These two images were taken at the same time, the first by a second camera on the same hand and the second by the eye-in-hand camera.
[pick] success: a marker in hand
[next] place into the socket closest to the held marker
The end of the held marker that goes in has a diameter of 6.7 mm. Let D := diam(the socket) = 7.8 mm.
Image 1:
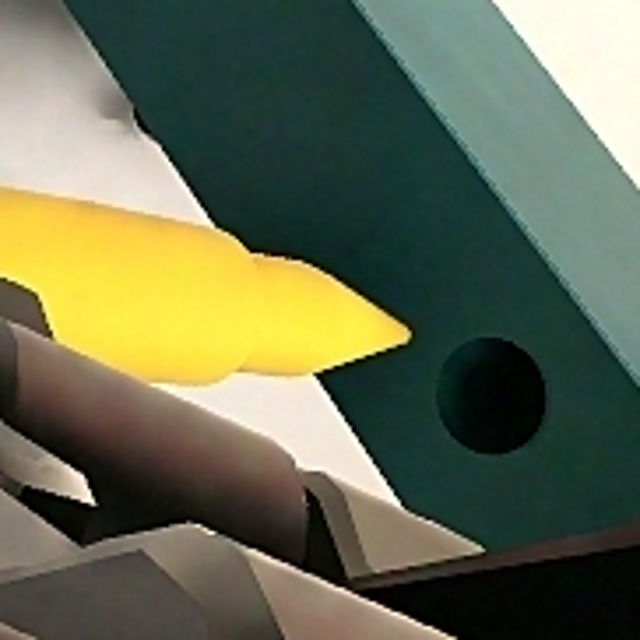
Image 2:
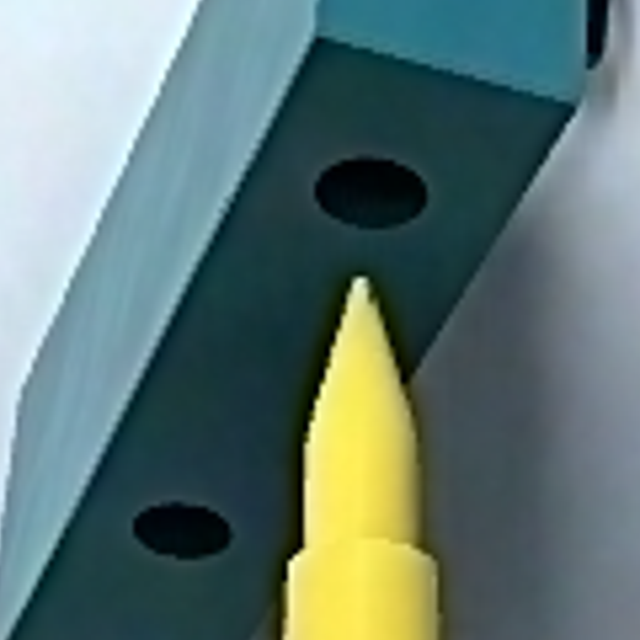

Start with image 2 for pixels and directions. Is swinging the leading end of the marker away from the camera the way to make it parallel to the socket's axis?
Yes

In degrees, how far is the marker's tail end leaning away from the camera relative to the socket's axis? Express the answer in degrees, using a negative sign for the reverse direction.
10

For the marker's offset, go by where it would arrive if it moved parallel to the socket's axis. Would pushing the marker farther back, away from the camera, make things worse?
Yes

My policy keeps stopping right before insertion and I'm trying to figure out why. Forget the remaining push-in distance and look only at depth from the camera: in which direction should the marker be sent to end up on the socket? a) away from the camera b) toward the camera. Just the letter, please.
b

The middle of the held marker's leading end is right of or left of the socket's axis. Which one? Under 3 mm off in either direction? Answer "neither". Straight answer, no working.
neither

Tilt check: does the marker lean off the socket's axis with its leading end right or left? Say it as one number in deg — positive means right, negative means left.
-4

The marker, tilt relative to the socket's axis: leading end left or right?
Left
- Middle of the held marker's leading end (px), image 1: [407, 335]
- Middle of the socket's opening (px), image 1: [490, 395]
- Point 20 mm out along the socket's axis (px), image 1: [358, 390]
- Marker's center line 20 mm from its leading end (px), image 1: [220, 309]
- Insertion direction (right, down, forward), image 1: [0.60, 0.17, 0.78]
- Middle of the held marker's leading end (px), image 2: [361, 276]
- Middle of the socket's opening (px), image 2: [371, 193]
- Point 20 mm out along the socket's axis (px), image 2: [351, 433]
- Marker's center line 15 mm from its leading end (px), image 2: [362, 473]
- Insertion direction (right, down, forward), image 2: [0.09, -0.83, 0.55]
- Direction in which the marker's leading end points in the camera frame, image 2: [0.01, -0.92, 0.40]
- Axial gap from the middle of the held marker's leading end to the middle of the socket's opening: 2 mm
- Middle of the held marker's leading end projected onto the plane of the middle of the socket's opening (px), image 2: [364, 248]
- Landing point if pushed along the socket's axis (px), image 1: [422, 336]
